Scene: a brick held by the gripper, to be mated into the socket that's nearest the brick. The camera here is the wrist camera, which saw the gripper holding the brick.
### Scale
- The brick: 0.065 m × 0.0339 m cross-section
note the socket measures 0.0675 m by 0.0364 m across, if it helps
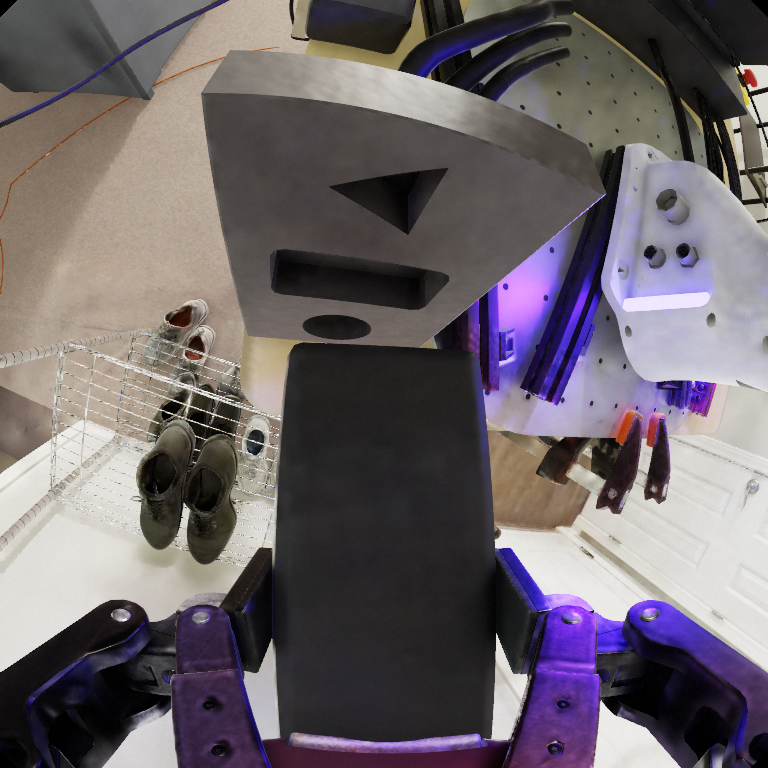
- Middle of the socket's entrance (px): x=356, y=282
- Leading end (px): x=382, y=363
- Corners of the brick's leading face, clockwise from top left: x=292, y=337, x=477, y=347, x=453, y=383, x=300, y=377
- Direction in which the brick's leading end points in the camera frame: [0.00, -0.92, 0.40]
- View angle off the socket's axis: 62°
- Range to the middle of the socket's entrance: 14.5 cm
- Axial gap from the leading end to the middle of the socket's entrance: 32.6 mm
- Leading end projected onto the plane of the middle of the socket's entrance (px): x=384, y=283
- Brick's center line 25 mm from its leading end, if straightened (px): x=380, y=432
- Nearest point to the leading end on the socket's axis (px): x=351, y=362

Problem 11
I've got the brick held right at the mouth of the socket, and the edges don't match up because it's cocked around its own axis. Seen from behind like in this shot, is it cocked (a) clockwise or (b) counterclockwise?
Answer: b

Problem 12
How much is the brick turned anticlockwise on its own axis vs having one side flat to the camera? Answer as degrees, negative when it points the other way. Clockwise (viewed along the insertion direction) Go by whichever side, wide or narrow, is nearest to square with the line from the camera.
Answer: -6

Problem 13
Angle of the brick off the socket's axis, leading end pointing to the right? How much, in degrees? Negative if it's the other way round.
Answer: -1

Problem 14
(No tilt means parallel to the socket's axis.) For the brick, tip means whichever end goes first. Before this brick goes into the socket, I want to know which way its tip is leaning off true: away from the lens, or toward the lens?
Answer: Away from the lens

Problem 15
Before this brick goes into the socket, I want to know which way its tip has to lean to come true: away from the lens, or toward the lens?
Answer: Toward the lens

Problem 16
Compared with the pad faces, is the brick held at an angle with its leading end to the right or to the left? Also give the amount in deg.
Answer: 0°
